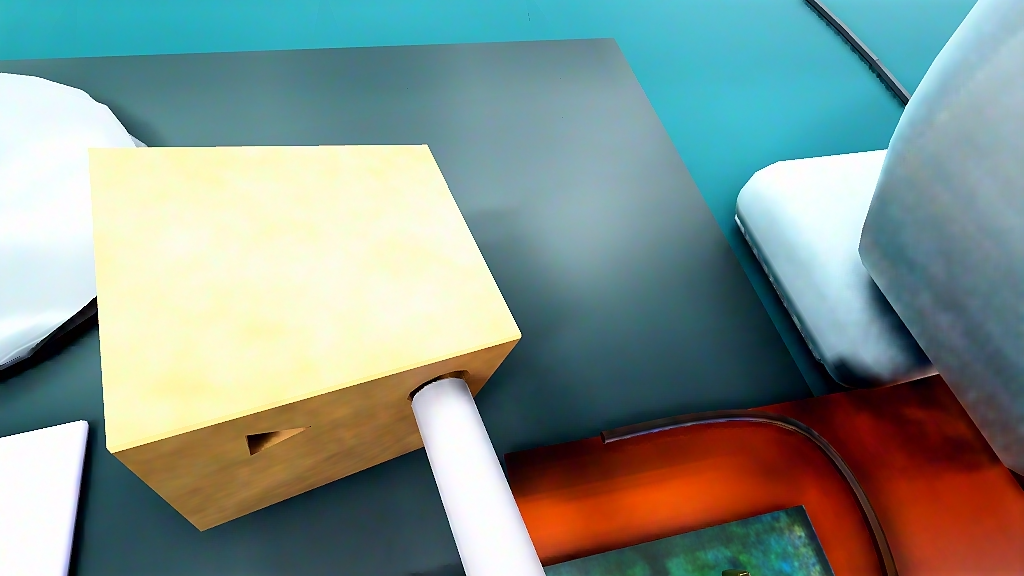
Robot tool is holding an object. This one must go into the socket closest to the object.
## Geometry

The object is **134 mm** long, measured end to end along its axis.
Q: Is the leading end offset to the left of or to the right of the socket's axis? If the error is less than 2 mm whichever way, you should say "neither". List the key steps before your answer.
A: Leading end at x=438, y=391, socket at x=439, y=386
Gap along the axis ≈ 1.0 mm
Pushed straight in, it lands at x=436, y=386
Its miss has a component of 2.6 px to the left
Scale that way ≈ 5.92 px/mm
Offset = 2.6 / 5.92 = 0.4 mm
Answer: neither

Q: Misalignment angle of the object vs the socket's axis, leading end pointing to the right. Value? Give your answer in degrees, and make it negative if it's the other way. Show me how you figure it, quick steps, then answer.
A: Leading end at x=438, y=391
20 mm back along its center line: x=481, y=508
If it were straight, that would be at x=484, y=509
The difference has a component of 2.4 px to the left
At about 6.83 px/mm, that's 2.4 / 6.83 = 0.4 mm
Its back end leans asin(0.4 / 20) = 1° that way, so its leading end points to the right
Answer: 1

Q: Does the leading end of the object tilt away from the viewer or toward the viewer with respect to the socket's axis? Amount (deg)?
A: 9° away

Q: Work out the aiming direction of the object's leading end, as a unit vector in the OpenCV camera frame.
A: [-0.40, -0.74, 0.54]

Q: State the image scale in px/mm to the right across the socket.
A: 5.9

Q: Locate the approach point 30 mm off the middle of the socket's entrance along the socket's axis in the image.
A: x=511, y=570
